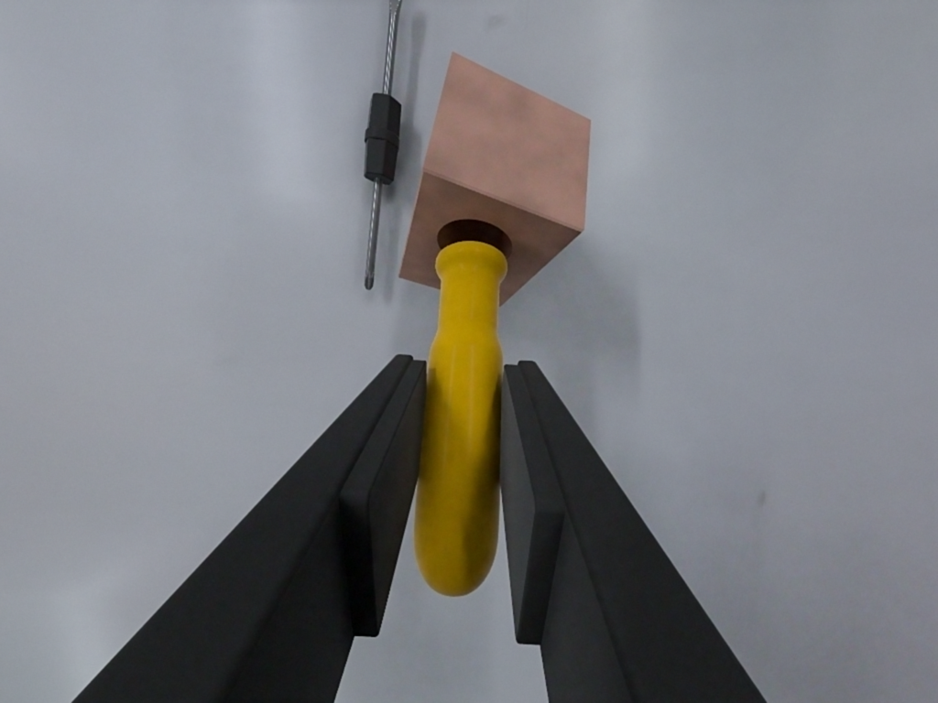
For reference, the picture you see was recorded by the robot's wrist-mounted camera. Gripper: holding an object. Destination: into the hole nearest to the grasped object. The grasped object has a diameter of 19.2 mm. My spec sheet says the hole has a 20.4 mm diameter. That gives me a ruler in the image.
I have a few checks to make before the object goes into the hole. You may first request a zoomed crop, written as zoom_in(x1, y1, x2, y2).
zoom_in(230, 120, 700, 590)
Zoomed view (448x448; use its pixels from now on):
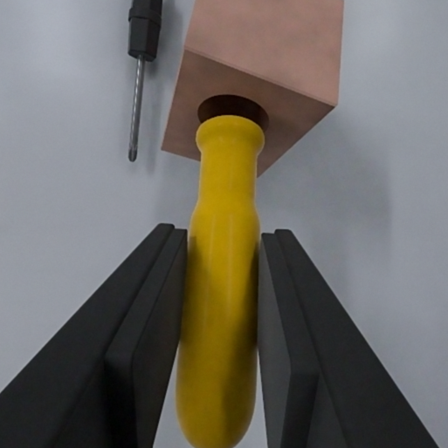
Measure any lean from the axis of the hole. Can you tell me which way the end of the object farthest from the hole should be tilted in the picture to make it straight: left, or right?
Left
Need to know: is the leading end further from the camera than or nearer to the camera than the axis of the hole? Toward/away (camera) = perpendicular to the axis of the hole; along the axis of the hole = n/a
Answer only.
Further
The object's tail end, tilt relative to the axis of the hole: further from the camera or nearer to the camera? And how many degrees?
1° nearer
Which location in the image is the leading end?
[230, 134]
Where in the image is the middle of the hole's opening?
[233, 119]
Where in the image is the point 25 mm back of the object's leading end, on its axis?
[225, 217]
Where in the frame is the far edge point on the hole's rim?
[229, 139]
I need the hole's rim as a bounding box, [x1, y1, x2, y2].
[197, 94, 269, 140]
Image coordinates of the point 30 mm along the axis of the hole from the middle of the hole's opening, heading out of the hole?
[215, 219]
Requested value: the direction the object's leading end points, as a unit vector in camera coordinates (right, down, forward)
[0.05, -0.95, 0.30]
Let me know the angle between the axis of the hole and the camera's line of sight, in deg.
55
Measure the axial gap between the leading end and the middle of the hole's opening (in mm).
4
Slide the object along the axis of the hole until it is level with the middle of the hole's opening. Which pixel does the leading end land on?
[232, 123]
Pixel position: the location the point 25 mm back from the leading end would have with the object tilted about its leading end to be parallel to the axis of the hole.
[215, 216]
